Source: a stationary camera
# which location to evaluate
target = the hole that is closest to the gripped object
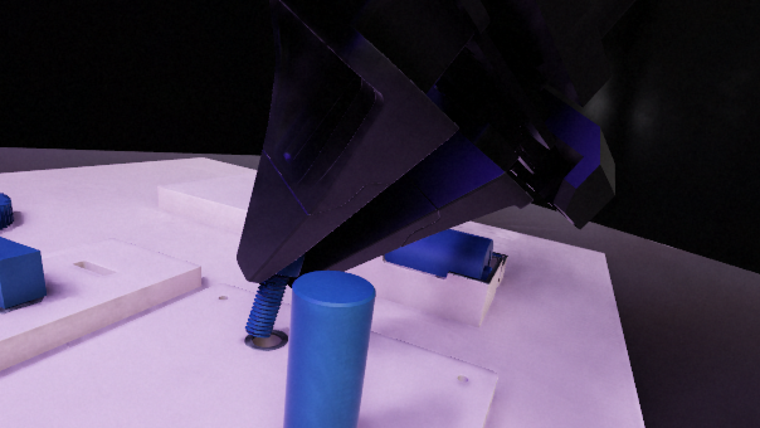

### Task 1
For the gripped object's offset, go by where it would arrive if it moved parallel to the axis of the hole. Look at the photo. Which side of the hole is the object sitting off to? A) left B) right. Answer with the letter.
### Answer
A
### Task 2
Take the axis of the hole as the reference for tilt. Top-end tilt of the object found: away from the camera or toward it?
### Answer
The top end is tilted 11° away from the camera.
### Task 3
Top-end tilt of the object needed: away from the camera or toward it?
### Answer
The top end needs tilting 11° toward the camera.
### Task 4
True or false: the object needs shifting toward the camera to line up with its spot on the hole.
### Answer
False
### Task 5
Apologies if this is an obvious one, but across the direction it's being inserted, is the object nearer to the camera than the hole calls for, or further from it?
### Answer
nearer
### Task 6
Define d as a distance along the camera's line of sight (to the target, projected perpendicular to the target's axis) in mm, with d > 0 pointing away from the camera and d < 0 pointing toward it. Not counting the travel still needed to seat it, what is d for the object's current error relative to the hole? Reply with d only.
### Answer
-1.3
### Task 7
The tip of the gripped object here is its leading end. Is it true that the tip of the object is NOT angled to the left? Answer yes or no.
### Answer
no
